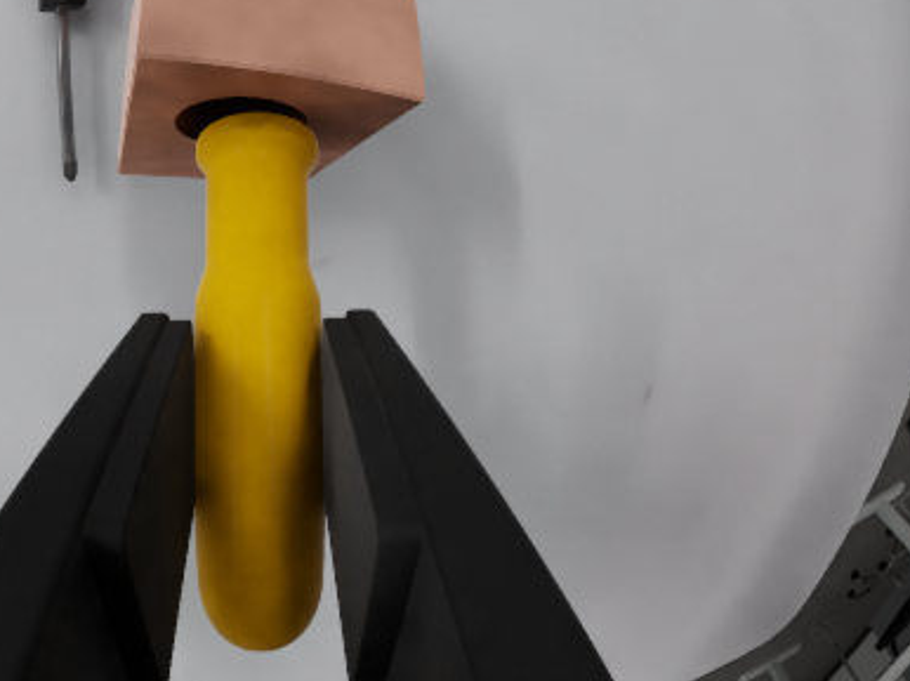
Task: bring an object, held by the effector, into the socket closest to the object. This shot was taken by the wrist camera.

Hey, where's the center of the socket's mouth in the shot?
(241, 124)
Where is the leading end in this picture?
(257, 141)
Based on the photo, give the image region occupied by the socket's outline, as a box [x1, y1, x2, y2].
[175, 96, 308, 146]
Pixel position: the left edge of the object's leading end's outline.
(196, 141)
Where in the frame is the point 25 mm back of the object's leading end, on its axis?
(257, 292)
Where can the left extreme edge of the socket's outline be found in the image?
(175, 125)
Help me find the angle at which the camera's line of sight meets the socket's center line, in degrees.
67.4°
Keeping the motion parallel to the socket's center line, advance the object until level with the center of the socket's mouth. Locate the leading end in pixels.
(257, 132)
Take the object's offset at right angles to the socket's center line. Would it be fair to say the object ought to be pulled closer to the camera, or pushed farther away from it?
pulled
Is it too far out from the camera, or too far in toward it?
Too far out from the camera, 3 mm.
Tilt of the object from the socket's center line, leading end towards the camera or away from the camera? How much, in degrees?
Away, 10.1°
